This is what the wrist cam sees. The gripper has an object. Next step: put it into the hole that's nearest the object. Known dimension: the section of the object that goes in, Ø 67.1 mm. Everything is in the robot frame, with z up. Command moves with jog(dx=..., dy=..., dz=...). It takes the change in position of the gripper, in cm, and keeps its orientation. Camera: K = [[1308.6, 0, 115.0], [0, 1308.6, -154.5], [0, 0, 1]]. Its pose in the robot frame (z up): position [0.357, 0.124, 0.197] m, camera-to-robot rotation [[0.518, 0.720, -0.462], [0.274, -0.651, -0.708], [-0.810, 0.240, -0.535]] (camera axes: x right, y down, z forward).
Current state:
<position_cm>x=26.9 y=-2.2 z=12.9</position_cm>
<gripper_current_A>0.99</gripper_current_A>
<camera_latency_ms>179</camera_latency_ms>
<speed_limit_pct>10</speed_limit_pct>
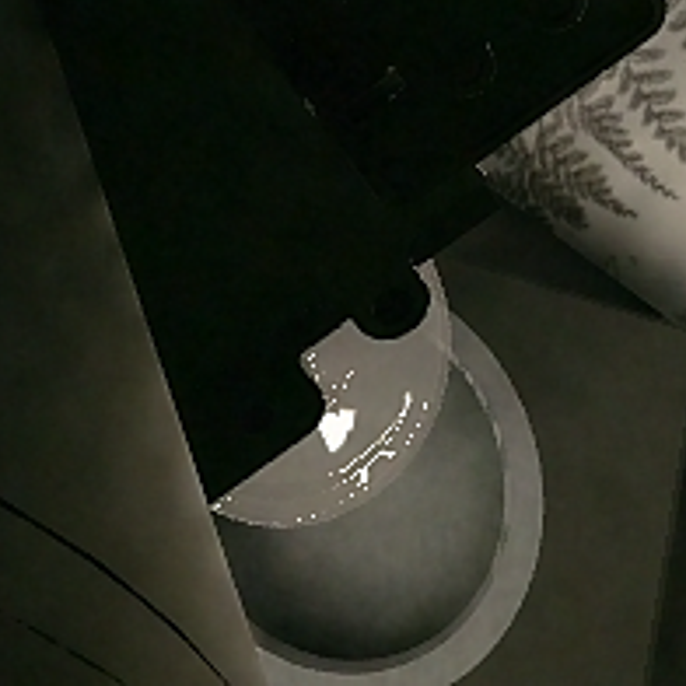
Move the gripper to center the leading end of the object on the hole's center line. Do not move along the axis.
jog(dx=2.4, dy=-0.4, dz=0.6)

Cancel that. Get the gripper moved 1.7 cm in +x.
jog(dx=1.7, dy=0.0, dz=0.0)
